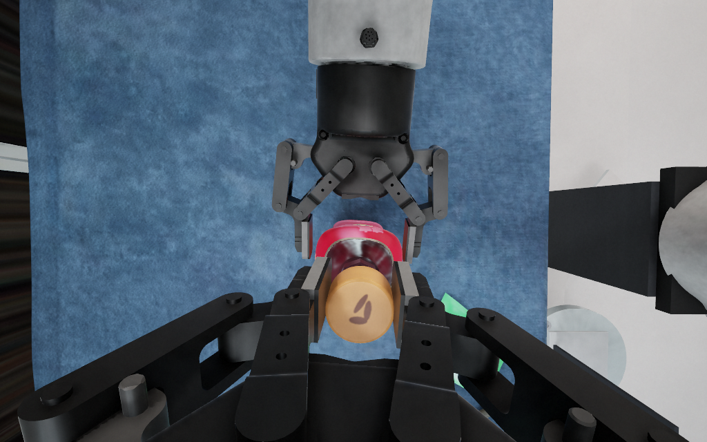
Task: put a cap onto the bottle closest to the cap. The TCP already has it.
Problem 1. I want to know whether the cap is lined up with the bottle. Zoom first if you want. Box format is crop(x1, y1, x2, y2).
crop(310, 220, 420, 330)
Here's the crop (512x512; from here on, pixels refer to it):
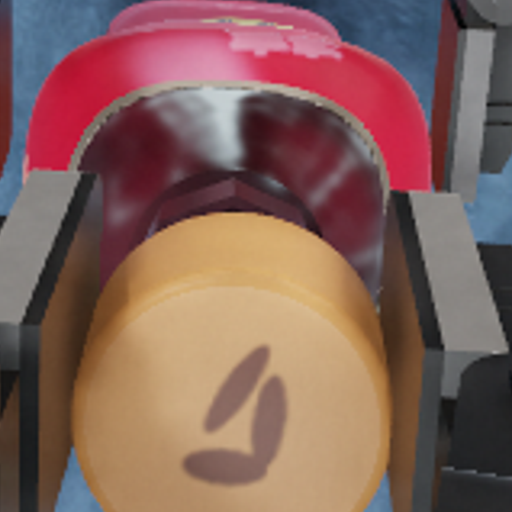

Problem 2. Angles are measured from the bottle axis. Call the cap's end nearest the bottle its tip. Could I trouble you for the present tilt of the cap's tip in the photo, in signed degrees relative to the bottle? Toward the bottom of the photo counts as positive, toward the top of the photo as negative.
-7.3°

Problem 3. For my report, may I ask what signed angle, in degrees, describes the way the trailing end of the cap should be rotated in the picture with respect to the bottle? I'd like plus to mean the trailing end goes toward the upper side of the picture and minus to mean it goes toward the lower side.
+7.3°

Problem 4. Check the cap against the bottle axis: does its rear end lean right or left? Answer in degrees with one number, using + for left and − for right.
2.0

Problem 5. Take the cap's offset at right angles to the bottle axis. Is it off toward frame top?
Yes

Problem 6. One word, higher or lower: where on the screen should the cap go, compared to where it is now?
lower
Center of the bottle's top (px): (229, 298)
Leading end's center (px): (235, 354)
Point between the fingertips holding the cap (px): (238, 297)
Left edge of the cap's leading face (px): (88, 351)
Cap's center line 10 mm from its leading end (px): (233, 393)
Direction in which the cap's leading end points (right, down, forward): [0.04, -0.16, 0.99]

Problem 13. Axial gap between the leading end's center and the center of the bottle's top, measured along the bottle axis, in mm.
Unclear from nearly end-on: probably 11 to 31 mm. A look from the side would help.
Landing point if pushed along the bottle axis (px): (232, 293)
